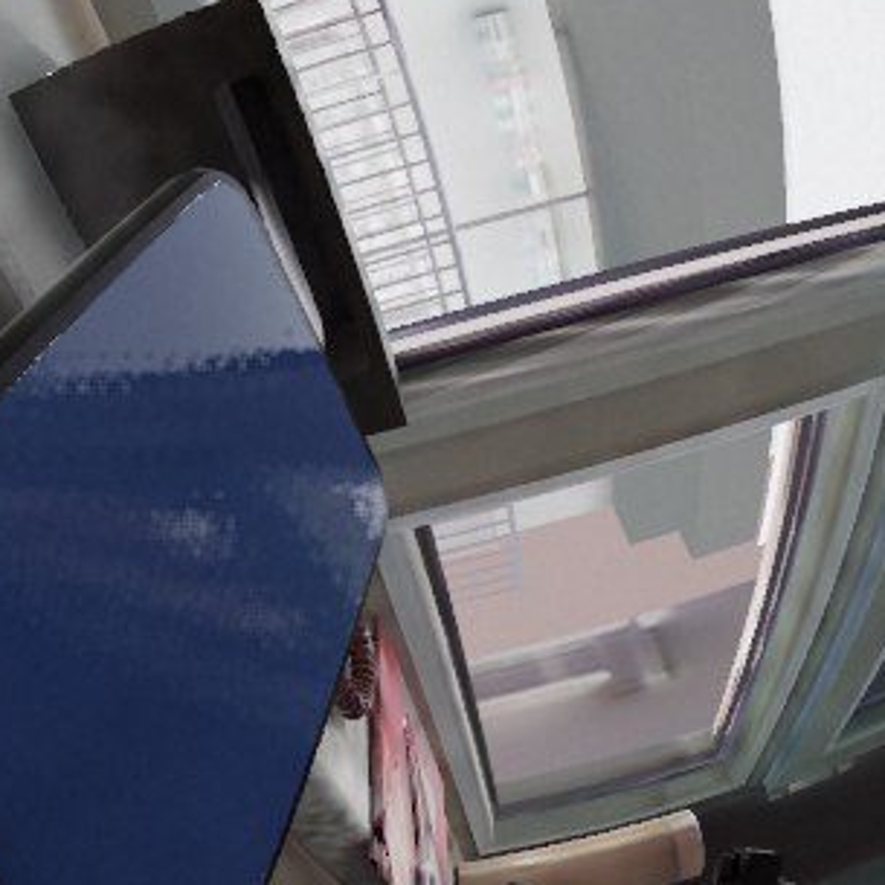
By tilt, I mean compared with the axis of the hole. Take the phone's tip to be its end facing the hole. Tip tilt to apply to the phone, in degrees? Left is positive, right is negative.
+16.9°

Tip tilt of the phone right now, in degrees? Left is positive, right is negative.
-16.9°

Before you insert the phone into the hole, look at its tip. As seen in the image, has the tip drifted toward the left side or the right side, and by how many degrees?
The right side, 16.9 degrees

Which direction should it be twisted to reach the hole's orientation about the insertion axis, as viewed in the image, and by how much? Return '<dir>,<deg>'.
clockwise,5.6

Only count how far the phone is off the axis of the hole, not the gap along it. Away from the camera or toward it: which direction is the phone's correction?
Toward the camera.

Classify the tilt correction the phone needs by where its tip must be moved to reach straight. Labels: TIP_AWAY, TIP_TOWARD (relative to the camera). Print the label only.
TIP_AWAY

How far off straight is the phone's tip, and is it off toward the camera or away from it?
3.3°, toward the camera

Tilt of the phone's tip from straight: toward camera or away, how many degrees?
Toward, 3.3°
